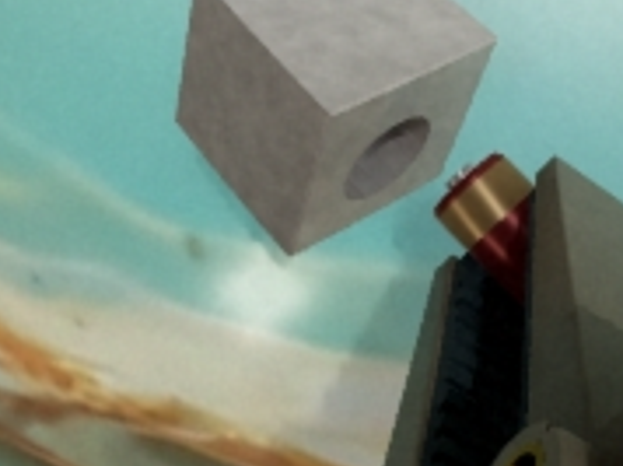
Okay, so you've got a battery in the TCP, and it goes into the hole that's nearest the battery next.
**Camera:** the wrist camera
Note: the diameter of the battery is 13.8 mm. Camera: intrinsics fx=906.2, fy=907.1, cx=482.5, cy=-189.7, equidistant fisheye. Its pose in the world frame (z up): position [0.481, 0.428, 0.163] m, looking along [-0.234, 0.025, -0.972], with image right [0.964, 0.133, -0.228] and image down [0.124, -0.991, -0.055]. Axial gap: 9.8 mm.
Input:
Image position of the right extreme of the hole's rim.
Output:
(427, 119)
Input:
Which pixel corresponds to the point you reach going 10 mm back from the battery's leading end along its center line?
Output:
(504, 221)
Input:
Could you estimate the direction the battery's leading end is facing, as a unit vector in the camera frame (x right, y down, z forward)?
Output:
[-0.69, -0.63, 0.35]
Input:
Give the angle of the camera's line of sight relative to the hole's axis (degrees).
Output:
68
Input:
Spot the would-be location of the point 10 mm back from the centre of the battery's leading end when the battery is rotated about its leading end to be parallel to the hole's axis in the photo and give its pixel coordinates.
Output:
(505, 217)
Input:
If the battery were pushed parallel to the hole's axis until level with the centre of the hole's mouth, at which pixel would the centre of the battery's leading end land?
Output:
(413, 132)
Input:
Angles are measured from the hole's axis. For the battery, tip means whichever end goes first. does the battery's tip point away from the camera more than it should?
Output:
no
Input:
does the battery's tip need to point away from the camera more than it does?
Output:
yes
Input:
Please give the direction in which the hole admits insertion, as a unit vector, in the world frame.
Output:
[-0.86, 0.39, -0.33]
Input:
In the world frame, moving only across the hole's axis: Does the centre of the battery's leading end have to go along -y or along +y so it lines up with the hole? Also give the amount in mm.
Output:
4.6 mm -y
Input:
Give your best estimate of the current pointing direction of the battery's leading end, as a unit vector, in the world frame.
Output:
[-0.83, 0.54, -0.15]
